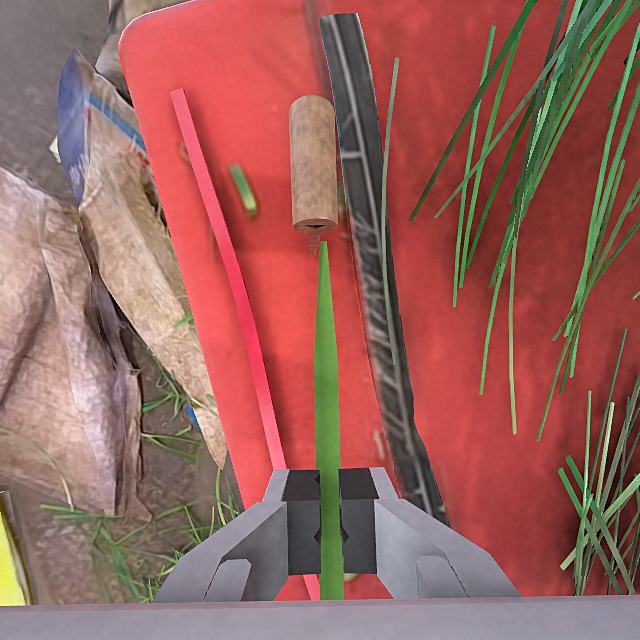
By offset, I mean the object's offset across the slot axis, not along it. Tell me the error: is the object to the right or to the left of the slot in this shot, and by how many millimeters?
To the right, 2.4 millimeters
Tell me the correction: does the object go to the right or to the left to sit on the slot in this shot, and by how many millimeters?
To the left, 2.4 millimeters
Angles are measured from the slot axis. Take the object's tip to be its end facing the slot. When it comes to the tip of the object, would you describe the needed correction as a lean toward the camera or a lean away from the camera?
Toward
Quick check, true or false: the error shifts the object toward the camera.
True
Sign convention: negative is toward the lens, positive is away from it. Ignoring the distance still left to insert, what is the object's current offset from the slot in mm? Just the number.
-4.0
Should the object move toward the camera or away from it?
away
